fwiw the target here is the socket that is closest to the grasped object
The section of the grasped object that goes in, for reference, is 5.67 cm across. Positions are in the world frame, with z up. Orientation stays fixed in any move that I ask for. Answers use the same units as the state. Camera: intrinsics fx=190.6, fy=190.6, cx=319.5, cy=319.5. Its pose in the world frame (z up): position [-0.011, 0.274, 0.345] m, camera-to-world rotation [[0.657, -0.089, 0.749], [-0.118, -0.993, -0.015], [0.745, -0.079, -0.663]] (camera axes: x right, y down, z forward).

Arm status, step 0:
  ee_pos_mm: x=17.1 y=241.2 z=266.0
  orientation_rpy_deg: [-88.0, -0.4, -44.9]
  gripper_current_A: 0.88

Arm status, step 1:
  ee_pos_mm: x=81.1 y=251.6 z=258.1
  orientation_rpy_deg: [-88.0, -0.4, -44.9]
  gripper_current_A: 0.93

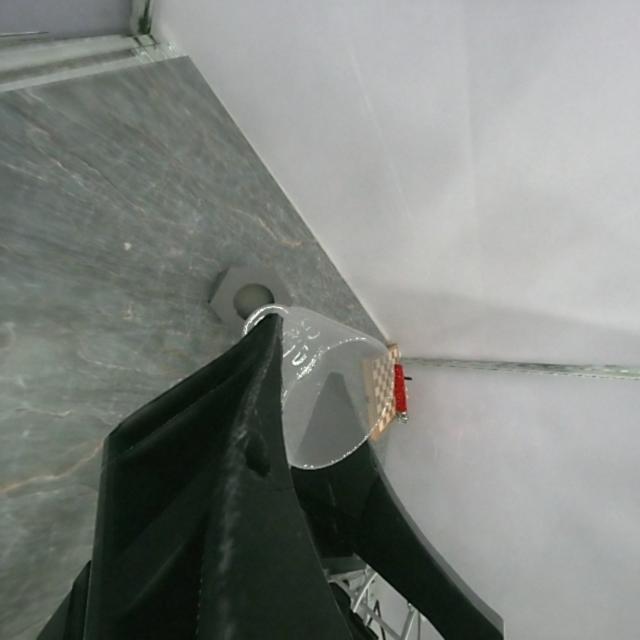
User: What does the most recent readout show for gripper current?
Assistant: 0.93 A
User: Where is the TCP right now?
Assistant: x=81.1 y=251.6 z=258.1
